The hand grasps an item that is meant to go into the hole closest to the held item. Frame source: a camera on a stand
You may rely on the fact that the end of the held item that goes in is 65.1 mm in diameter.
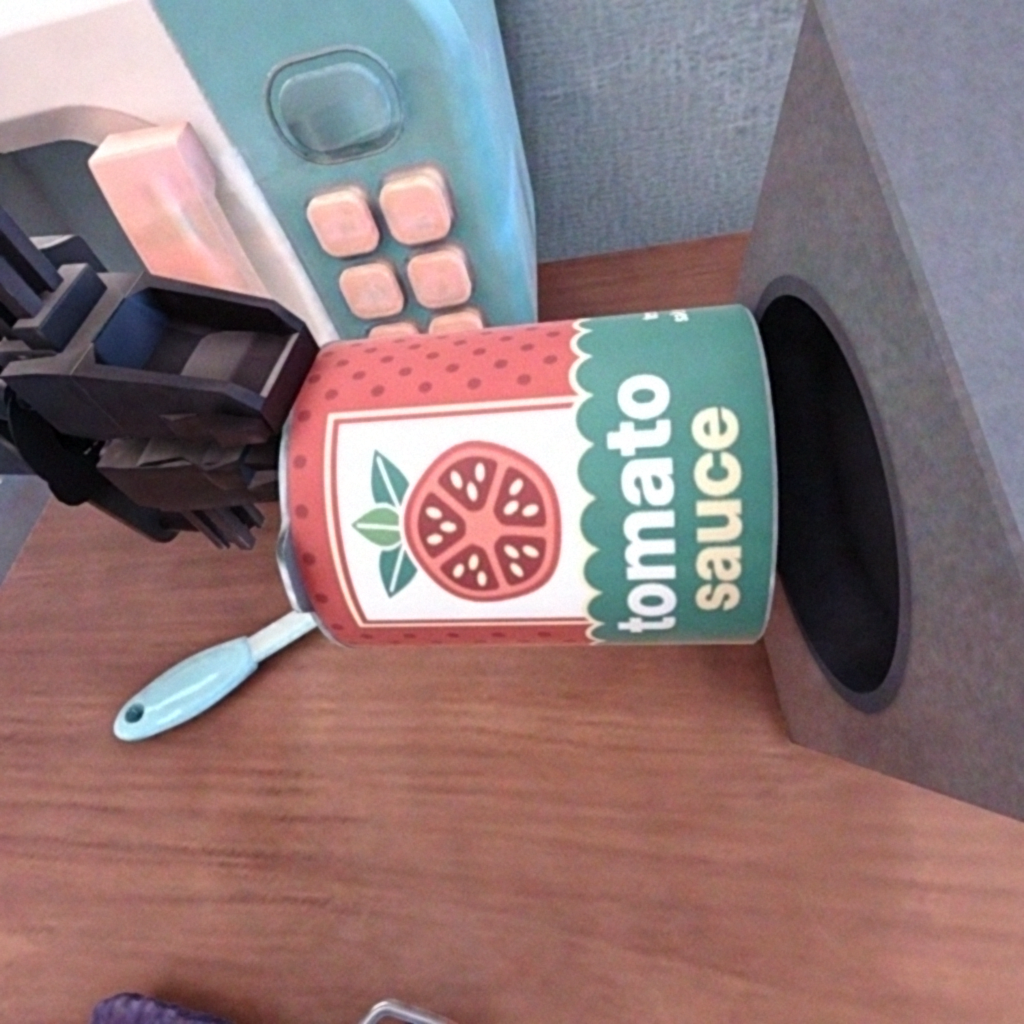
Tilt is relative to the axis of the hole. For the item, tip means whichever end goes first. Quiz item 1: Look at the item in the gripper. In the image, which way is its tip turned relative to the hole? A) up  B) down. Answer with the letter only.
B
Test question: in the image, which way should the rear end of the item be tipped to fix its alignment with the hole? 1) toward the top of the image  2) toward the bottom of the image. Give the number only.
2
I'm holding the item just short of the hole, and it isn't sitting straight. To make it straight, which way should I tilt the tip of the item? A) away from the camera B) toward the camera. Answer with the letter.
A
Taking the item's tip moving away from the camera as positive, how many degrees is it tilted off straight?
-3°
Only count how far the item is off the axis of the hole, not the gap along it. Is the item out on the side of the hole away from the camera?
Yes
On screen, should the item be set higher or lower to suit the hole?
lower
